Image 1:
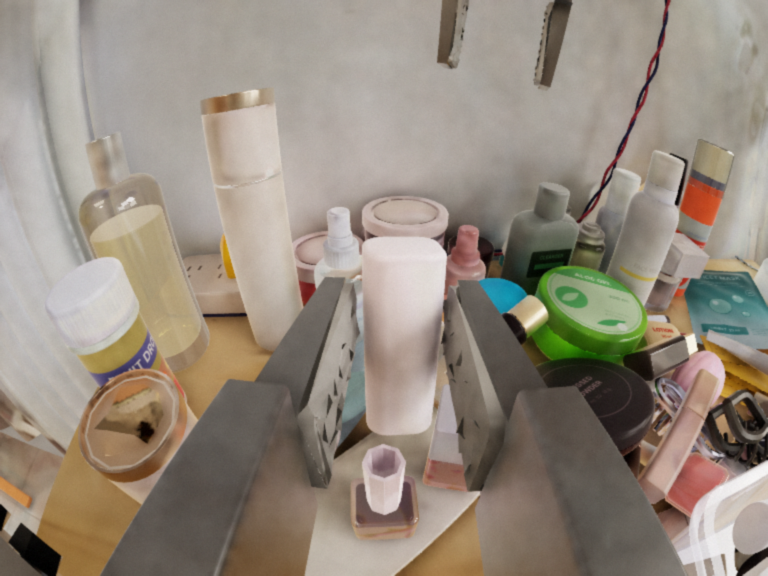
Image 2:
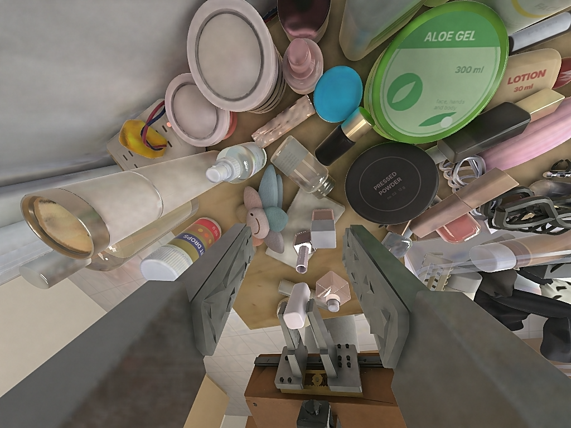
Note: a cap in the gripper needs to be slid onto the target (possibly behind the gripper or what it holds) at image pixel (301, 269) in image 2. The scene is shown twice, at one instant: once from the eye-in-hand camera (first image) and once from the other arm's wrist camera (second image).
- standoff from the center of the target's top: 31 mm
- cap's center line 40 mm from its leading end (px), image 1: (402, 261)

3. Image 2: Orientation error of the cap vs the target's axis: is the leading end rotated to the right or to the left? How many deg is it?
right, 6°
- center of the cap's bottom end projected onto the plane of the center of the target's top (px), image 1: (395, 463)
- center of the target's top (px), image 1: (383, 462)

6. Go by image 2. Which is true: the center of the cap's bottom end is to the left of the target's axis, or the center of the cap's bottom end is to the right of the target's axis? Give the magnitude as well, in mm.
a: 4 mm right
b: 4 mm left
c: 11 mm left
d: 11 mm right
a

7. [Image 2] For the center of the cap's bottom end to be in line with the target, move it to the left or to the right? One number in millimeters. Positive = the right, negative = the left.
-4
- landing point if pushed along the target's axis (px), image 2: (304, 268)

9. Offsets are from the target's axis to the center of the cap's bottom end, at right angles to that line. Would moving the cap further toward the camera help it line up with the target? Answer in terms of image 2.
No
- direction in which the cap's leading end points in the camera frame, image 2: [0.25, -0.21, 0.94]
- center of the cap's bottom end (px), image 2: (301, 289)
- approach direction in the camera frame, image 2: [0.18, -0.43, 0.88]
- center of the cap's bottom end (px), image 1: (397, 413)
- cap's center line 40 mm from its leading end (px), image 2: (294, 317)

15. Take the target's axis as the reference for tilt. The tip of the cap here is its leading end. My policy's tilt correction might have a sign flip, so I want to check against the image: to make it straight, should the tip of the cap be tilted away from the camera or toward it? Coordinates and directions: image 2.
The tip should be tilted toward the camera.

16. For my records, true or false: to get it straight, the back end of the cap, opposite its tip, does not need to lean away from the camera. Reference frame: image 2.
False

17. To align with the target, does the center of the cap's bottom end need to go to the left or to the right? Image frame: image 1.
left

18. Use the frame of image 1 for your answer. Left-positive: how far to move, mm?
4 mm
